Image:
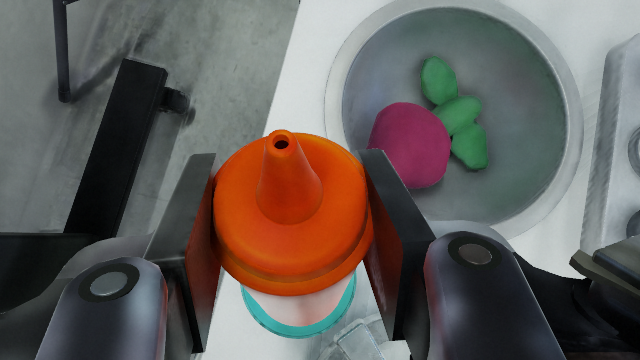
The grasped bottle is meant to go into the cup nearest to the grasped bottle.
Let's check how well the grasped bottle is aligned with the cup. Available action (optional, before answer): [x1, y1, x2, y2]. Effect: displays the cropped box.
[170, 100, 430, 360]
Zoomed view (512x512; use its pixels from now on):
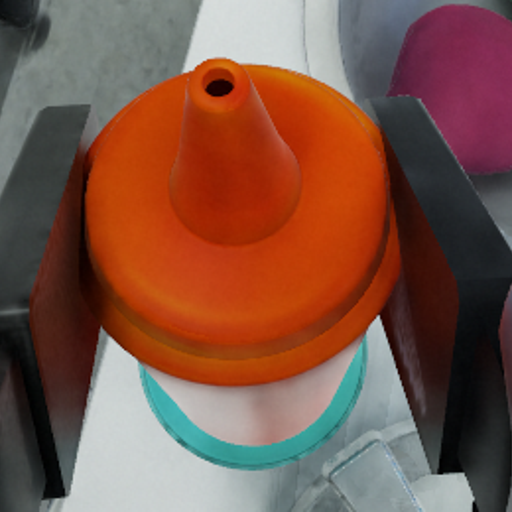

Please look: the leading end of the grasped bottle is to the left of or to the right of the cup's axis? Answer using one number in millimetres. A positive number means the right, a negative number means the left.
0.2

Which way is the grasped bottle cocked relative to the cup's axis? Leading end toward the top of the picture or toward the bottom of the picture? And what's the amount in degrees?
Down, 15 degrees

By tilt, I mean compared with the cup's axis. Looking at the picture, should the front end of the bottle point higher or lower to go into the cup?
higher

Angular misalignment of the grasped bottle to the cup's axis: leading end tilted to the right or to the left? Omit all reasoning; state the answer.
Right

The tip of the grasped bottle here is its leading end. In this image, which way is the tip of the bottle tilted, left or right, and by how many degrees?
Right, 2 degrees

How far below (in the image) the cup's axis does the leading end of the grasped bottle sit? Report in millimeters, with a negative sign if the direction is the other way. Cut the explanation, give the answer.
-0.1
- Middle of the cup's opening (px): x=253, y=350
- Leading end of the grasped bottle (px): x=255, y=353
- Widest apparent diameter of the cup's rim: 225 px
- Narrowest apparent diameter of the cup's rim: 218 px
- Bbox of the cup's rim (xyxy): [144, 241, 362, 464]
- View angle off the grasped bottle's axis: 10 degrees
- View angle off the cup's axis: 5 degrees
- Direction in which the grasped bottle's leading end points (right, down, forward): [-0.03, 0.40, 0.92]
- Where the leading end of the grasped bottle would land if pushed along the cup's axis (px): x=254, y=349
